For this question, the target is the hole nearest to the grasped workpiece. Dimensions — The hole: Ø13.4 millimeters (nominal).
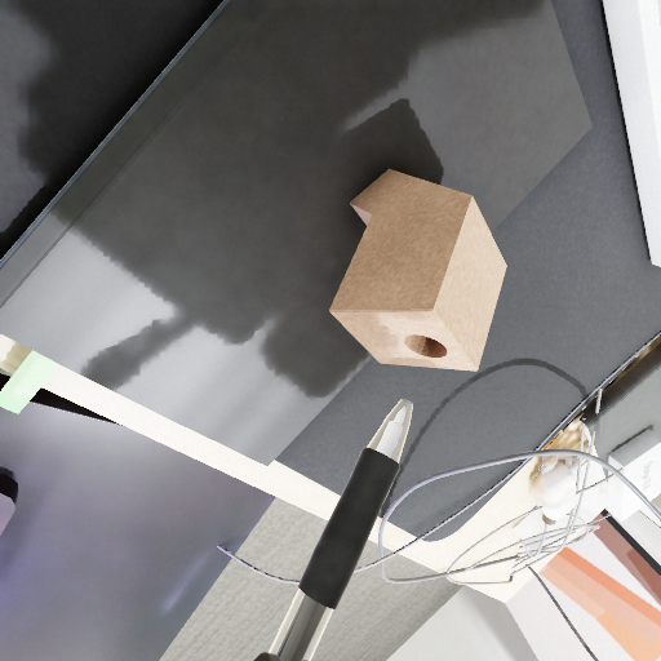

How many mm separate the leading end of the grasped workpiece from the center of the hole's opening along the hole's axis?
18.3 mm

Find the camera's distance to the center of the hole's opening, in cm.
14.0 cm

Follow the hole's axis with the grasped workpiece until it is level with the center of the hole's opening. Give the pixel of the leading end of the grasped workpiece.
(426, 346)

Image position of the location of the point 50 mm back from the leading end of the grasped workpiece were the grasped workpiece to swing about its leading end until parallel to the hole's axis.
(344, 587)

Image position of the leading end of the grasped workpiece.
(407, 401)

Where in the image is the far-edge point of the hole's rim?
(422, 355)

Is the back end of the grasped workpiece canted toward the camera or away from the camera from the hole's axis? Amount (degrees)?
away, 4°

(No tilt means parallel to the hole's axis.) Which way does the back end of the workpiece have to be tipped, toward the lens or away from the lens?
Toward the lens

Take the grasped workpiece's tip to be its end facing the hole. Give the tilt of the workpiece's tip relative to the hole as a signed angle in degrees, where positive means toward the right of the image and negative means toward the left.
+6°

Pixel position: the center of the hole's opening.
(425, 346)

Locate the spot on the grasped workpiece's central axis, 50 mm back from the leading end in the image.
(326, 576)
